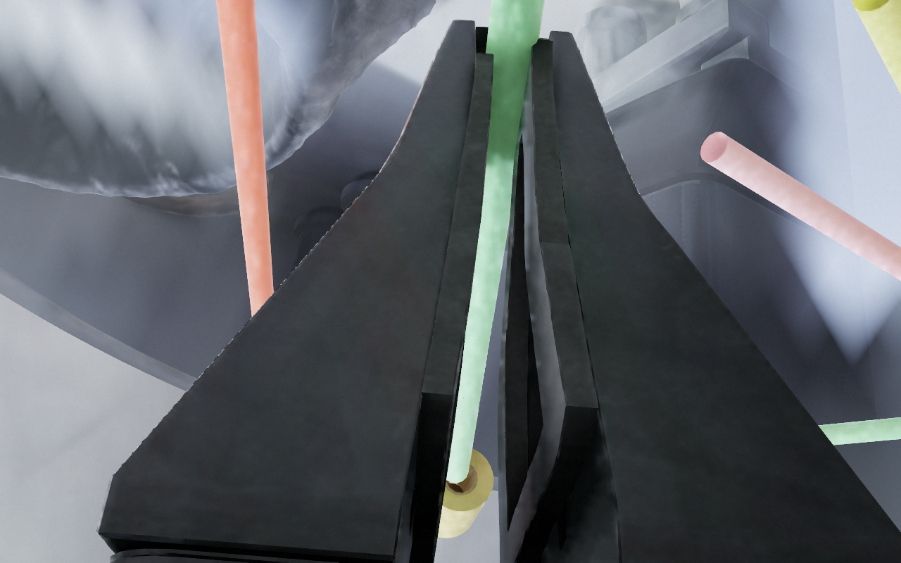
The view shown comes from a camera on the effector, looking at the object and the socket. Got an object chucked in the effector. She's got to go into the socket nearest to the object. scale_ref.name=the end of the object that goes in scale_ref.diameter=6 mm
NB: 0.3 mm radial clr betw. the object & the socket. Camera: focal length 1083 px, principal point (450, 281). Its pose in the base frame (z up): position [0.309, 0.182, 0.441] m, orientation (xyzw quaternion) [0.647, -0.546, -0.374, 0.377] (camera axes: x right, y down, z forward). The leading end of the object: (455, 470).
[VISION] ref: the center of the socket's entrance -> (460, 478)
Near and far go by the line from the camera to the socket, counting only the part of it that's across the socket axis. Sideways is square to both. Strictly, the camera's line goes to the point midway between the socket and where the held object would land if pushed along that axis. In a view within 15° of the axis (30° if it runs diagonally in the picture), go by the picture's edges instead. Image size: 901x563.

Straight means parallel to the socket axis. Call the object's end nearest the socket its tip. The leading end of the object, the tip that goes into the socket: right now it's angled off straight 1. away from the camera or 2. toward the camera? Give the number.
2

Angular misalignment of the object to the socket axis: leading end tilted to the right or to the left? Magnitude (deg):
Right, 7°

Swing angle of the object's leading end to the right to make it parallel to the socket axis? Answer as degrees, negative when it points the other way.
-7

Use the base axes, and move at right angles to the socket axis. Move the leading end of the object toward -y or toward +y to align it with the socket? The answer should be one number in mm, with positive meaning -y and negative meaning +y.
+1.8

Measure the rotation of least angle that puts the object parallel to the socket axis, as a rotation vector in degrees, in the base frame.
[0, -6, -5]

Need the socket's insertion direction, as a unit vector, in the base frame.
[-1.00, 0.00, 0.00]

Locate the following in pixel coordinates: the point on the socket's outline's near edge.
(454, 490)

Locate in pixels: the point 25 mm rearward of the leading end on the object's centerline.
(461, 423)

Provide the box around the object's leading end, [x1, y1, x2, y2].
[441, 458, 468, 482]

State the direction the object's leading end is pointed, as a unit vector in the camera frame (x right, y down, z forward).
[-0.05, 0.53, 0.85]

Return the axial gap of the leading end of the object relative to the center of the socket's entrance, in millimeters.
4.8 mm

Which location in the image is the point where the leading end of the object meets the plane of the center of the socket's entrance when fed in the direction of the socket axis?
(452, 476)
